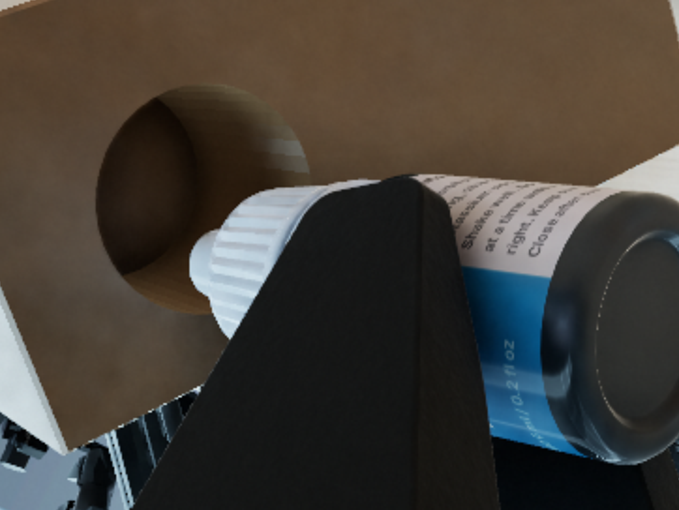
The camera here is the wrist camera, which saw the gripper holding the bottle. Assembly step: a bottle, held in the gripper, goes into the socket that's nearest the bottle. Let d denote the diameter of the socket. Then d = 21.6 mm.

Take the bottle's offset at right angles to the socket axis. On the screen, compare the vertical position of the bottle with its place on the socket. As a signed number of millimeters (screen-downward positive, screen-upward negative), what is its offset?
+5.5 mm
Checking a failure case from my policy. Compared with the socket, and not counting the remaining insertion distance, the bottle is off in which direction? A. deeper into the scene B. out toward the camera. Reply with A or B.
B
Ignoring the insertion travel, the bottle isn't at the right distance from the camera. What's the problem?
It's too close to the camera.
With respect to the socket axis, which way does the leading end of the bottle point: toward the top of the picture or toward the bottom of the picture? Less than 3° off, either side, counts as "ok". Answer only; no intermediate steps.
down
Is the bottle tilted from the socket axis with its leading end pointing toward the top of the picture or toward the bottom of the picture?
down
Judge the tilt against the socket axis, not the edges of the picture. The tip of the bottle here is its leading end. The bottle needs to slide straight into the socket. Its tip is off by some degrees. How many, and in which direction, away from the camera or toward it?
15 degrees, toward the camera.
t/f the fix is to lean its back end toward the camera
true
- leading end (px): (212, 262)
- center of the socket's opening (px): (208, 199)
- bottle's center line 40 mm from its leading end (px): (573, 318)
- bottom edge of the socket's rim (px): (181, 312)
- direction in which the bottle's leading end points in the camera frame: [-0.76, -0.09, 0.64]
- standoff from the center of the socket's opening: 5.7 mm
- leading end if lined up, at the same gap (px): (234, 204)
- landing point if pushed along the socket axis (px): (186, 255)
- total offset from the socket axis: 5.6 mm
